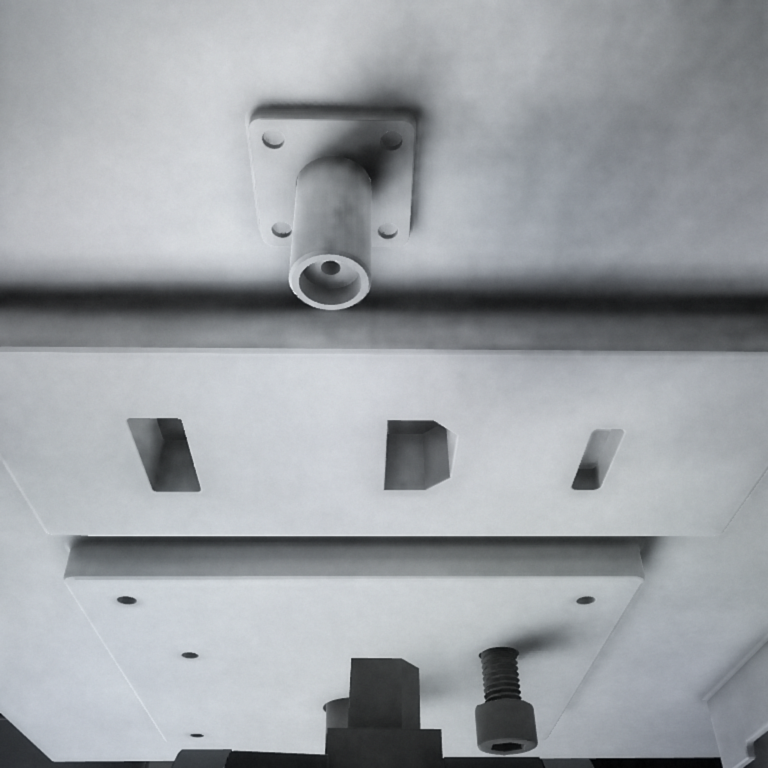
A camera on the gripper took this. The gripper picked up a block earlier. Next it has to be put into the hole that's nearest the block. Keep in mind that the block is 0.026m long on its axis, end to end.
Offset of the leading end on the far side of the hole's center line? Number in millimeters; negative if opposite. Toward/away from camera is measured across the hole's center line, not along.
2

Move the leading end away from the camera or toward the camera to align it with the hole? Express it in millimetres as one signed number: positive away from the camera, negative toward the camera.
-2

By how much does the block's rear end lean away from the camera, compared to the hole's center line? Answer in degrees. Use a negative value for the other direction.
-14

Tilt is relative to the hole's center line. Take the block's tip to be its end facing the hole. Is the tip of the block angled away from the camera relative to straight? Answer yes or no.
yes

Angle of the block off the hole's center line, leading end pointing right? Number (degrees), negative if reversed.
1

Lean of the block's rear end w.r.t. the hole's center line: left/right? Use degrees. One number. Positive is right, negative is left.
-1
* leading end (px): [385, 696]
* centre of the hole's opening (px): [419, 458]
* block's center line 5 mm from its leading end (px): [384, 734]
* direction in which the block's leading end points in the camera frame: [0.01, -0.61, 0.79]
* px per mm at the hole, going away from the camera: 3.7
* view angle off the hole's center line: 57°

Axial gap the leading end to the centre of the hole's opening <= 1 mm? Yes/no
no
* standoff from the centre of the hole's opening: 34 mm
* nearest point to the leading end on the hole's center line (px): [429, 691]
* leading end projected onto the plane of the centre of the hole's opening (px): [382, 464]
